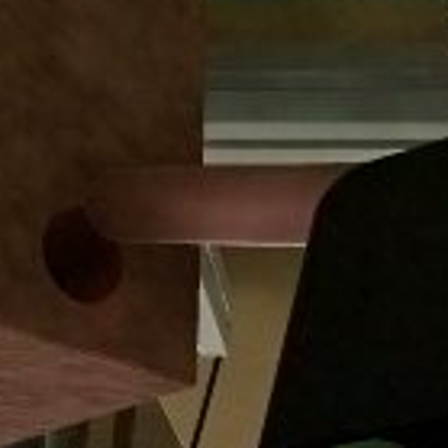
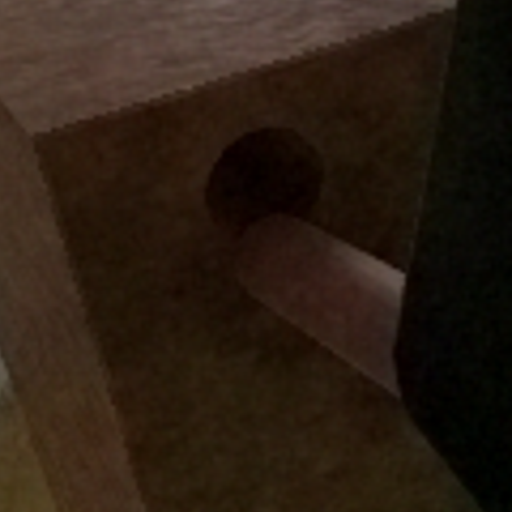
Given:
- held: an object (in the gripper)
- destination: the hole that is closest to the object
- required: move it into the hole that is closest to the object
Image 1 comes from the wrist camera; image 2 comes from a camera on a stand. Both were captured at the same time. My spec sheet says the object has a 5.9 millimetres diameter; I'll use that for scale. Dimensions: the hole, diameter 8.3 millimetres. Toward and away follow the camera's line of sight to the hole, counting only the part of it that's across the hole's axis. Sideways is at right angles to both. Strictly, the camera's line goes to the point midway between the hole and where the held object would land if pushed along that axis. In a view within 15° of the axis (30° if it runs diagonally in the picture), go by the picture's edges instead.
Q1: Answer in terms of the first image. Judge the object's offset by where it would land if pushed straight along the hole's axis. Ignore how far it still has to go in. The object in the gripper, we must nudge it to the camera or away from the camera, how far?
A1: To the camera, 3.3 mm.

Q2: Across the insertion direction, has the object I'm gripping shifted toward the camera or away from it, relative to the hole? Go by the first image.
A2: It has shifted away from the camera.

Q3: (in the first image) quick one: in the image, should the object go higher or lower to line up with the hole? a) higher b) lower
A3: b

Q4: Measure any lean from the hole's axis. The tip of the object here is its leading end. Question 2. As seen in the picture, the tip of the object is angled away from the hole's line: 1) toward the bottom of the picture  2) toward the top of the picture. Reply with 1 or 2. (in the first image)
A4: 2

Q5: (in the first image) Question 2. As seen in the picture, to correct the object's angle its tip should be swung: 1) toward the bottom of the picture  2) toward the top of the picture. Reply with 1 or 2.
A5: 1

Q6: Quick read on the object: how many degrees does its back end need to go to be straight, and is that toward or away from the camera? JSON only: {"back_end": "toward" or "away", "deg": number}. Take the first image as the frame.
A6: {"back_end": "away", "deg": 8}

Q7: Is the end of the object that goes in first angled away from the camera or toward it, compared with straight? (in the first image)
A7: away
